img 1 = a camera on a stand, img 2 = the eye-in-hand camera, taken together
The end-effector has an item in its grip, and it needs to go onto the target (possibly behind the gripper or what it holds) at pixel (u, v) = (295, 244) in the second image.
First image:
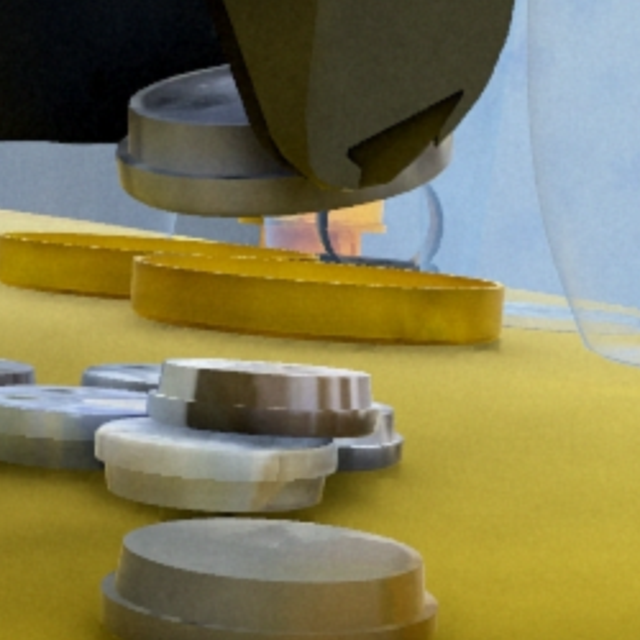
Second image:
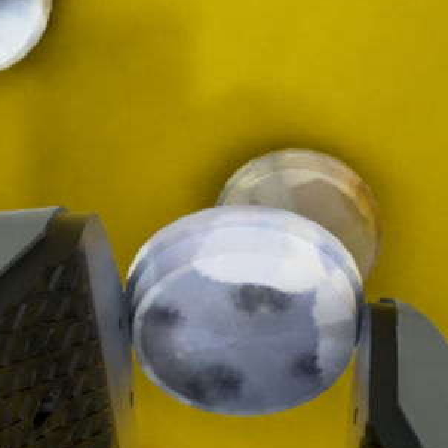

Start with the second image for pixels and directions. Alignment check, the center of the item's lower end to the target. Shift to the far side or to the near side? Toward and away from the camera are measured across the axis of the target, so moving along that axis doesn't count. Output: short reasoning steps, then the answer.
The second image: leading end at (243, 298), target at (295, 244)
The first image: leading end at (288, 172), target at (274, 546)
Let g be the gap along the axis, d the offset away from the second image's camera, and s the offset to the right in the second image
s ≈ -5.8 mm
In the second image it looks 6.0 mm out along the axis: 0.36 g + 0.93 d + 0.07 s = 6.0
In the first image it looks 29.2 mm out along the axis: 0.98 g - 0.13 d - 0.15 s = 29.2
Solving: g = 28.4 mm, d = -4.1 mm
Answer: Far side

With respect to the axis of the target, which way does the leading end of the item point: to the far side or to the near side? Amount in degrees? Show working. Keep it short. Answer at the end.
If it were straight, the item would be seen about 25° from end-on
It's seen about 42° from end-on
Its tail end leans 42 - 25 = 17° to the far side, so its leading end points to the near side
Answer: Near side, 17°

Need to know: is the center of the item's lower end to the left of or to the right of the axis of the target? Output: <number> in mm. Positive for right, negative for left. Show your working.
Leading end at (243, 298), target at (295, 244)
Gap along the axis ≈ 28.4 mm
Pushed straight on, it lands at (257, 214)
Its miss has a component of 40.2 px left
Scale that way ≈ 6.86 px/mm
Offset = 40.2 / 6.86 = 5.9 mm
Answer: -5.9

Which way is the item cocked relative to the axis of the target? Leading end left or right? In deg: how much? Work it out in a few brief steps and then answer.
Leading end at (243, 298)
10 mm back along its center line: (243, 366)
If it were straight, that would be at (236, 342)
The difference has a component of 9.0 px right
At about 10.21 px/mm, that's 9.0 / 10.21 = 0.9 mm
Its tail end leans asin(0.9 / 10) = 5° that way, so its leading end points left
Answer: Left, 5°

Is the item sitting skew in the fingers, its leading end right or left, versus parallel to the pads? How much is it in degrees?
Left, 2°

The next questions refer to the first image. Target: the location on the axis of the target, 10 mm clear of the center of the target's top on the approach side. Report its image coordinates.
(281, 417)

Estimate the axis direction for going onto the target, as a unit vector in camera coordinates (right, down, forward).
[-0.08, 0.98, 0.17]

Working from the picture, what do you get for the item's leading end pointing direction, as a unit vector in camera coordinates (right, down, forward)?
[0.06, 0.90, 0.42]

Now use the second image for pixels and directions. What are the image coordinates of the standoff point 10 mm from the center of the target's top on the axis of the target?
(294, 271)

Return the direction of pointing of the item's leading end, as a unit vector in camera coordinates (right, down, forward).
[0.01, -0.54, 0.84]

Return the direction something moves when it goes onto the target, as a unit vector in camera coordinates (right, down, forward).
[0.08, -0.27, 0.96]

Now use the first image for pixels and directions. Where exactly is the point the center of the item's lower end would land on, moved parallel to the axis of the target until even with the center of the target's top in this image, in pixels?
(267, 528)
